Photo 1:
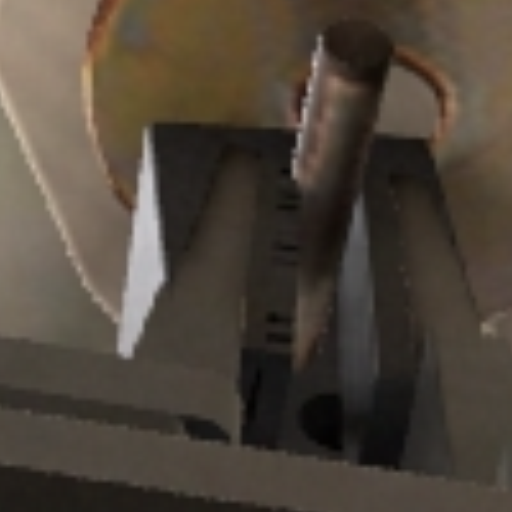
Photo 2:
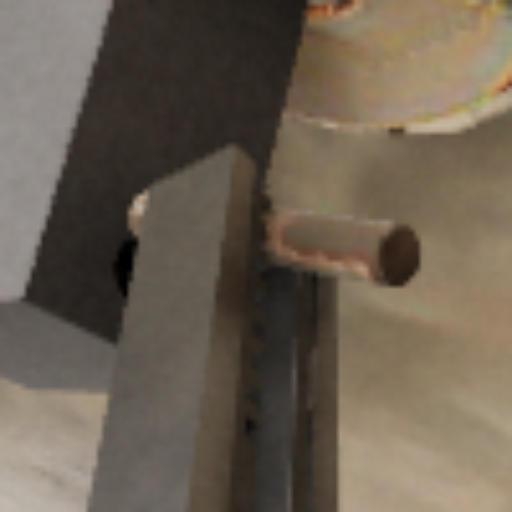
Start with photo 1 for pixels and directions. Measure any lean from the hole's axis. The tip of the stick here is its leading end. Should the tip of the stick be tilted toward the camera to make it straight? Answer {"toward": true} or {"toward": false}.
{"toward": true}
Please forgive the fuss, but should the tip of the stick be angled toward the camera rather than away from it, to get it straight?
Yes
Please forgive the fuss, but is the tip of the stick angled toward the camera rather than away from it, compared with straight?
No
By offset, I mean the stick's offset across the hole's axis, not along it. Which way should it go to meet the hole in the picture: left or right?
Right
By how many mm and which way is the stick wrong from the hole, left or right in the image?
6.7 mm left
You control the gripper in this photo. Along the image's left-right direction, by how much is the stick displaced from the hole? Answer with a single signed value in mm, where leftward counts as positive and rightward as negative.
+6.7 mm
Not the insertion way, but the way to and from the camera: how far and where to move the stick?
2.9 mm closer to the camera
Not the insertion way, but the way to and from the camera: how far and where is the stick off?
2.9 mm too far from the camera
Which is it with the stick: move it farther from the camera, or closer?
Move it closer to the camera, 2.9 mm.
